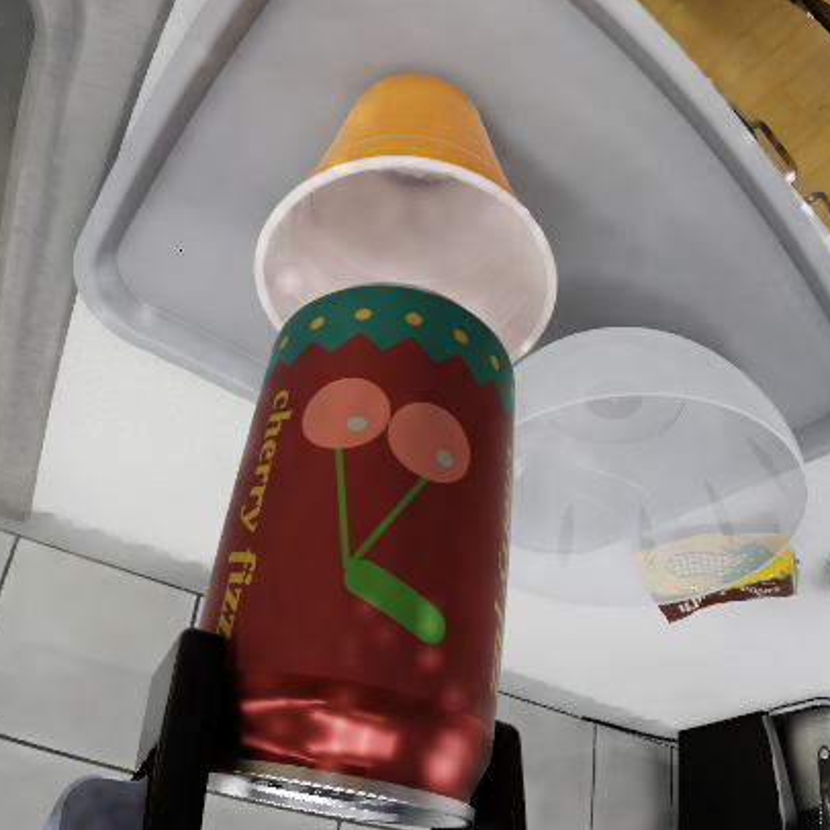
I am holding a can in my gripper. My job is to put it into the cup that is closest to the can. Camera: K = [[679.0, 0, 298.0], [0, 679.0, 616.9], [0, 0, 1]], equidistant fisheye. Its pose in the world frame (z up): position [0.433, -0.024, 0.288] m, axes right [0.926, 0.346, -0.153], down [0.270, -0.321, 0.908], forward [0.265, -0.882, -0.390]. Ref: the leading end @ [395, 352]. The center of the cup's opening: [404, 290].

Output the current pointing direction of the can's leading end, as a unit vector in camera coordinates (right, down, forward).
[0.18, -0.92, 0.34]
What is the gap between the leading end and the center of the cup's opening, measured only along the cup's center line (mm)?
45.0
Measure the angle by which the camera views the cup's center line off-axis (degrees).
38
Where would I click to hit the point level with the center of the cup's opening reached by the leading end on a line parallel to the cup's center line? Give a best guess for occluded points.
[405, 247]
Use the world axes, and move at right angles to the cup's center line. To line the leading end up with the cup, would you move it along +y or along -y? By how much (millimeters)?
14.6 mm -y
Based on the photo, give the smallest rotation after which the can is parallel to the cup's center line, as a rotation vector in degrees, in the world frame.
[-4, 1, 0]
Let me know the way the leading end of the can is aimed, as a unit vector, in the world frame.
[0.01, 0.06, -1.00]
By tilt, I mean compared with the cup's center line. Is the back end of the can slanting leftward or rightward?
It slants leftward.
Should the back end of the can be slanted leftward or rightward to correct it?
It should be slanted rightward.
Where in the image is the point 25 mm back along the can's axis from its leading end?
[383, 433]
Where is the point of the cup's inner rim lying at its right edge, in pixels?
[544, 310]
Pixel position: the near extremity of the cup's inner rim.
[414, 169]
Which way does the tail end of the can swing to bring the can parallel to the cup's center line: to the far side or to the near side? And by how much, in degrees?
3° to the near side
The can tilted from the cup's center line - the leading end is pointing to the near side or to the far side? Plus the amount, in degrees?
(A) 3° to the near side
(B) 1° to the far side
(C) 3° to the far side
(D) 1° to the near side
A
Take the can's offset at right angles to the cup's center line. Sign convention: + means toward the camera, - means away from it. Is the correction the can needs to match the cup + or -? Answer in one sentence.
The correction is -.
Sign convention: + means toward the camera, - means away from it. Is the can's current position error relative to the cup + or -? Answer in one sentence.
The error is +.
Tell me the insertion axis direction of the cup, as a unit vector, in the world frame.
[0.00, 0.00, -1.00]
